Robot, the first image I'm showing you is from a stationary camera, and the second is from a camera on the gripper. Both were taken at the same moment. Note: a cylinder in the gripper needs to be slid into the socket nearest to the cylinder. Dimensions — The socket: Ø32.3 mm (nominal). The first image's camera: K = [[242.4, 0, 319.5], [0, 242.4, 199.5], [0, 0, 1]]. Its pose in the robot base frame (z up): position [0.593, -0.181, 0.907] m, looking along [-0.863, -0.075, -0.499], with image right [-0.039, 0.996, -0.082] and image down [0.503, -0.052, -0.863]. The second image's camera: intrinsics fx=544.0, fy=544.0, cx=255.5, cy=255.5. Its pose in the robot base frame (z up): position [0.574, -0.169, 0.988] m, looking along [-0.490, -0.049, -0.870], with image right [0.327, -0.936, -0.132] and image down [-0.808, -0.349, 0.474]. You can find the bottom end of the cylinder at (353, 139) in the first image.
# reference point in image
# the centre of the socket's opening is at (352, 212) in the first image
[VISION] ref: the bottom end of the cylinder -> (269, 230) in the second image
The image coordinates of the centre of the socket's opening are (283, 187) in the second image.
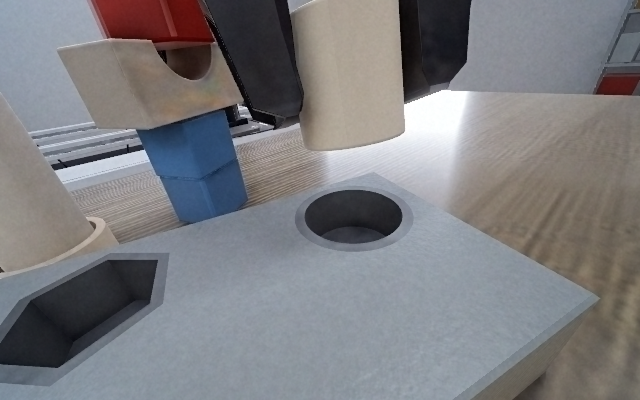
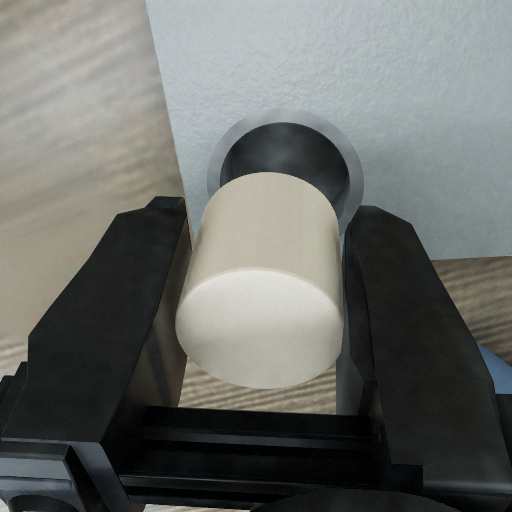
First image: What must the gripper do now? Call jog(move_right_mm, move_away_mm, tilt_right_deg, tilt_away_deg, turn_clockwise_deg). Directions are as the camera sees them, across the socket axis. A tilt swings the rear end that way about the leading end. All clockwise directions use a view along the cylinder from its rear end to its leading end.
jog(-0.7, -0.5, 7, -8, 0)
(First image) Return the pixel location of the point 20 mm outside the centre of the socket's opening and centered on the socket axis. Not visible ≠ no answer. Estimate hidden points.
(351, 155)
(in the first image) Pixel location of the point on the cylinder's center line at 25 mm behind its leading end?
(339, 39)
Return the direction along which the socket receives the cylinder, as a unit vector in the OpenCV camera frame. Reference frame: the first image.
[0.08, 0.86, 0.50]
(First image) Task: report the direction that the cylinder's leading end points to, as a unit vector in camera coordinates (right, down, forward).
[0.18, 0.91, 0.36]
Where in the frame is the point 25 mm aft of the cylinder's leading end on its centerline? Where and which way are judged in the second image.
(261, 315)
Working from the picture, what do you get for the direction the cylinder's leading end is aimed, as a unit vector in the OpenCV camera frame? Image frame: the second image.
[0.08, -0.62, 0.78]
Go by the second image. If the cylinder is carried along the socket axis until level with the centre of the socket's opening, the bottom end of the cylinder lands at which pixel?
(280, 187)
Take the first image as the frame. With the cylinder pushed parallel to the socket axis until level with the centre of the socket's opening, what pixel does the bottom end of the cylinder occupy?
(354, 211)
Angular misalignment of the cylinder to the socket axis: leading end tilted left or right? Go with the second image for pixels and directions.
Left
